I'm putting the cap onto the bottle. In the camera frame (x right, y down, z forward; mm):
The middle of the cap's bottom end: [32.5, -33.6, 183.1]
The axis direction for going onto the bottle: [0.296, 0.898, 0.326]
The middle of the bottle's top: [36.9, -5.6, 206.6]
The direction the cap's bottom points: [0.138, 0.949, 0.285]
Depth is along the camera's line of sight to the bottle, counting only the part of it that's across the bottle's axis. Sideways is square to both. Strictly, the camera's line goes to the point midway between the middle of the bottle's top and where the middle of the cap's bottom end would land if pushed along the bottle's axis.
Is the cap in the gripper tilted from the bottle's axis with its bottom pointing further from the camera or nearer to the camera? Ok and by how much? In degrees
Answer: nearer, 4°
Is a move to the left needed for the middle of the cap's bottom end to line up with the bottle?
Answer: yes
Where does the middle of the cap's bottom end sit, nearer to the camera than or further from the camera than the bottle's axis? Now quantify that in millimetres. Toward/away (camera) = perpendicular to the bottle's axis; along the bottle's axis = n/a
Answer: nearer, 12 mm
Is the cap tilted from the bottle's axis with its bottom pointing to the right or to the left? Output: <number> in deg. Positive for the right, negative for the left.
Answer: -9
